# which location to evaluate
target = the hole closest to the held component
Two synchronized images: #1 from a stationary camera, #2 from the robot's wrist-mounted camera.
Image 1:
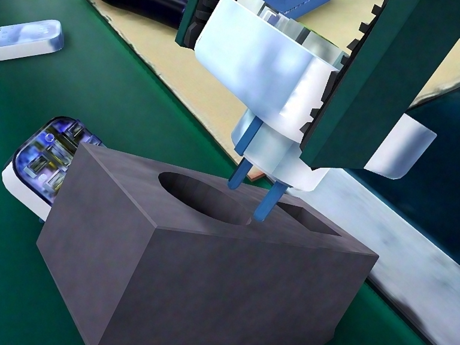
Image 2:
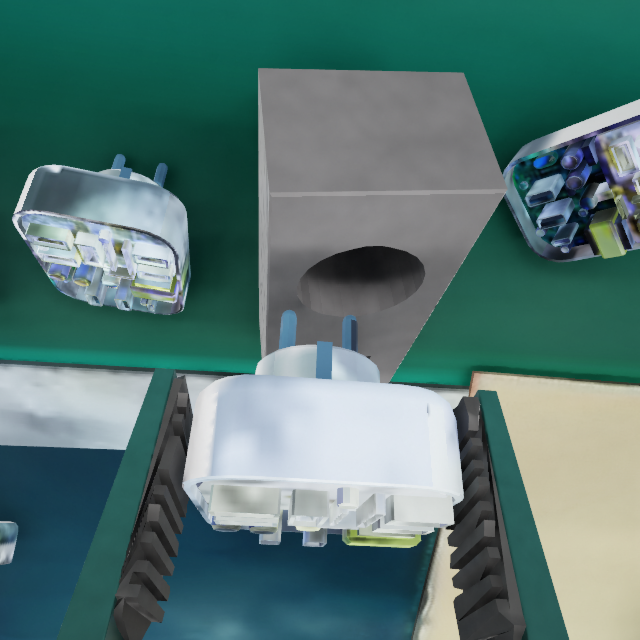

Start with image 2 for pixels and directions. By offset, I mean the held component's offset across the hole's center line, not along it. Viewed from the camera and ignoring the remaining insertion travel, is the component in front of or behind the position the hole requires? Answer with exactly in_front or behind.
behind
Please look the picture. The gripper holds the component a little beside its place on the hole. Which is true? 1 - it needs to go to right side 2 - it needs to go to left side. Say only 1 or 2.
1
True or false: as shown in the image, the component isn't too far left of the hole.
False
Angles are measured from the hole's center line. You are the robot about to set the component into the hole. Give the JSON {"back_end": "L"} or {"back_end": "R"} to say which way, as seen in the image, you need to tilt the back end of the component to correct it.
{"back_end": "R"}
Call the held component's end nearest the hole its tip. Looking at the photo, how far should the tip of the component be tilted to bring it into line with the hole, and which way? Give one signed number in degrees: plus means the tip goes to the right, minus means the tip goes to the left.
-8°
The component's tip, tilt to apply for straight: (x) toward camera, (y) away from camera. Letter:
x
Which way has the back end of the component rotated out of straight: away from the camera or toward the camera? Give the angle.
Toward the camera, 2°
